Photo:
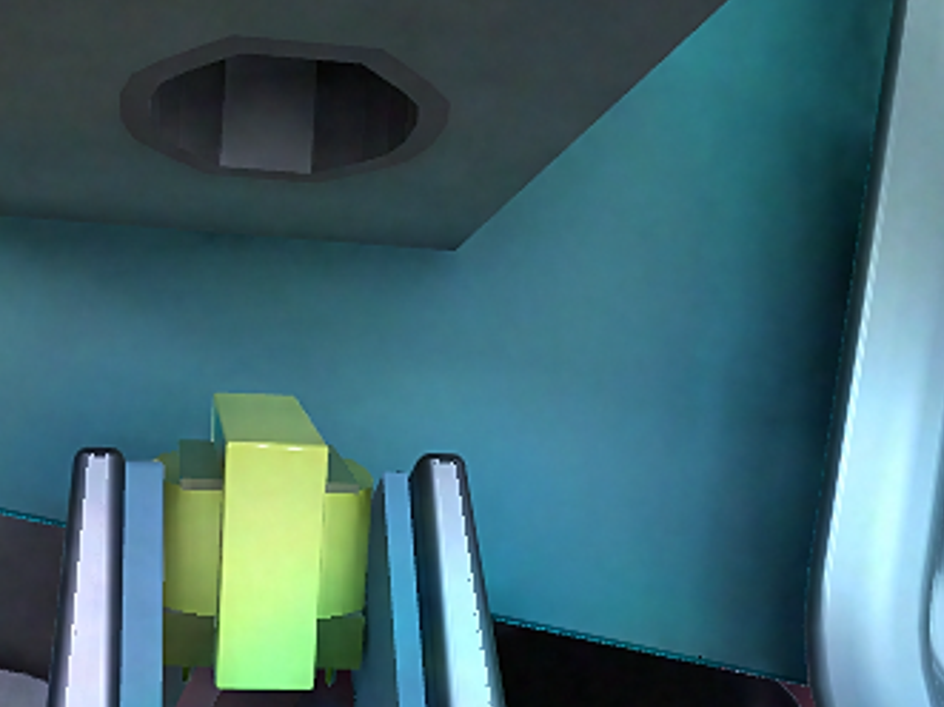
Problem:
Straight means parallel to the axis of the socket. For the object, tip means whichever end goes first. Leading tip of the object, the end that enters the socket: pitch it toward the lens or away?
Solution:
Away
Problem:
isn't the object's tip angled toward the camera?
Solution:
yes
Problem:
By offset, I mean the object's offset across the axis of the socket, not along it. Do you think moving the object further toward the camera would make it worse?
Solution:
No
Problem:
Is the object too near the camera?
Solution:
No
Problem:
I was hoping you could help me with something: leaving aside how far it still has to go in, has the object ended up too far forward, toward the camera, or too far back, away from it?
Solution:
back
